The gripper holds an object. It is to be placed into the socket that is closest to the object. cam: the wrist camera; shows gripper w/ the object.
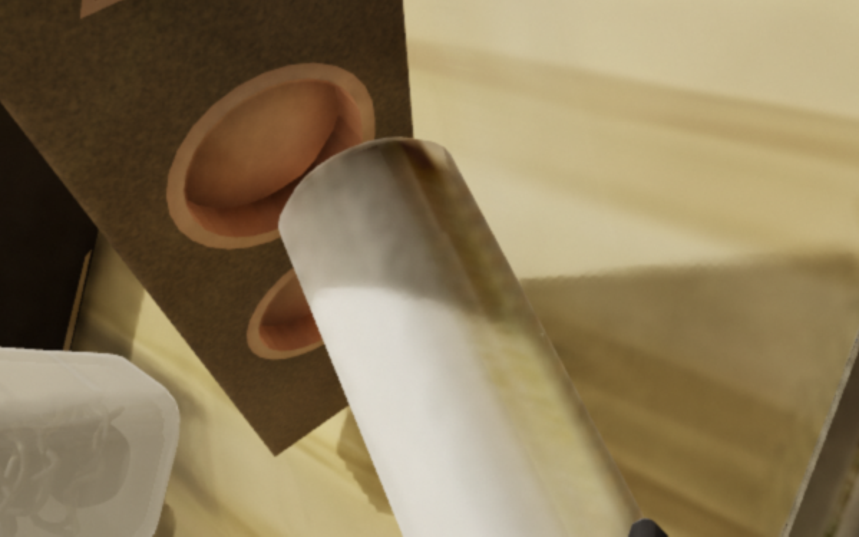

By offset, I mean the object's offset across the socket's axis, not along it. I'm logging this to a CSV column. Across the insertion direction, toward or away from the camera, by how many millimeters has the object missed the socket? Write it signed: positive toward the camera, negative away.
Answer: -4.0
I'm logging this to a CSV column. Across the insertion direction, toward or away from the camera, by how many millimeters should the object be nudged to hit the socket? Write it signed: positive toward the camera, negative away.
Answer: 4.0
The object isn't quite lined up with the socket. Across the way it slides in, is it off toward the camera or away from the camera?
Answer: away
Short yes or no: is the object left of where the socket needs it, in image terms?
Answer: No
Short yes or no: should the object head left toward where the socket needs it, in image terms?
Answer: Yes
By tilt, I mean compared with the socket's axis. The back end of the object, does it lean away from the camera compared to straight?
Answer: Yes
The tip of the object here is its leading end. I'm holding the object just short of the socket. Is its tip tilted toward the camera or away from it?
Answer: Toward the camera.
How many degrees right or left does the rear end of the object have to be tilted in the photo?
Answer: 14° right.
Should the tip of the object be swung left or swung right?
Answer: It should be swung left.
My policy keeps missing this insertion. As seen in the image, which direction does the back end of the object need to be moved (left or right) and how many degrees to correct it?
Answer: Right, 14 degrees
